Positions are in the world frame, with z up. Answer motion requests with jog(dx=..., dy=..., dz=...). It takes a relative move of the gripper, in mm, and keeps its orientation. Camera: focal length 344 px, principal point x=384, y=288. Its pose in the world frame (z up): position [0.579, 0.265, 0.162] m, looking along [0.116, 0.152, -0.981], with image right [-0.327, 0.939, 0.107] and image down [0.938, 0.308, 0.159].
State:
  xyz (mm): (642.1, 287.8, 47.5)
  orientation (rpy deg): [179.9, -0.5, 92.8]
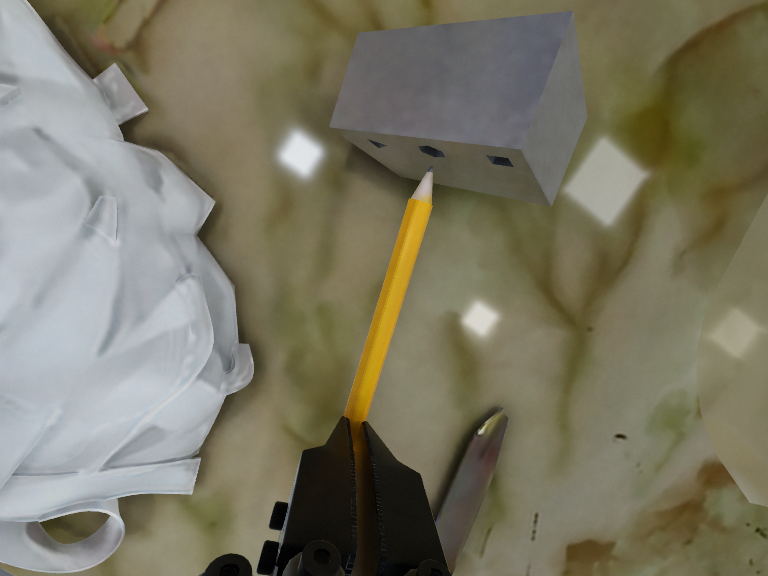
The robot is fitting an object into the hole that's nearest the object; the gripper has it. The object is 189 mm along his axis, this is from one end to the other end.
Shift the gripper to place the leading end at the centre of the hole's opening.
jog(dx=-4.3, dy=-1.4, dz=-1.1)
